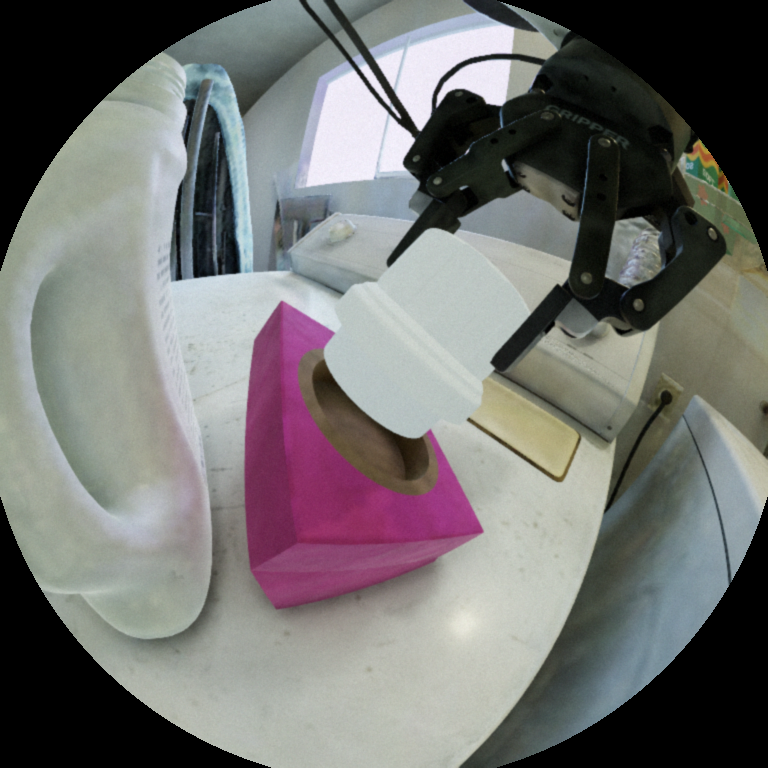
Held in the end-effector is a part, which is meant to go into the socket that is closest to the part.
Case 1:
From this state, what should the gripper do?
Tilt the part's back end 2° toward the bottom of the picture, pivoting on its leading end. Shift the part 7.8 mm toward the bottom of the picture and 15.1 mm toward the viewer. Then slide it straight in.
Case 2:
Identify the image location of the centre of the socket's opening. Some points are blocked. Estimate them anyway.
(376, 414)
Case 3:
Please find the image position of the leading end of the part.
(377, 387)
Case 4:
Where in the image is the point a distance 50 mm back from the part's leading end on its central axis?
(456, 302)
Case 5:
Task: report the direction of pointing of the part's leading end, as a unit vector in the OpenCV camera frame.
[-0.66, 0.69, 0.30]
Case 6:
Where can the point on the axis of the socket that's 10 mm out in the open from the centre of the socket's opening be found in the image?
(393, 397)
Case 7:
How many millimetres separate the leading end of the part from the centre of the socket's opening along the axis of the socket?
2.3 mm
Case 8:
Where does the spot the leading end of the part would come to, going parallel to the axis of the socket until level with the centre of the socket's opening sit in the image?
(373, 390)
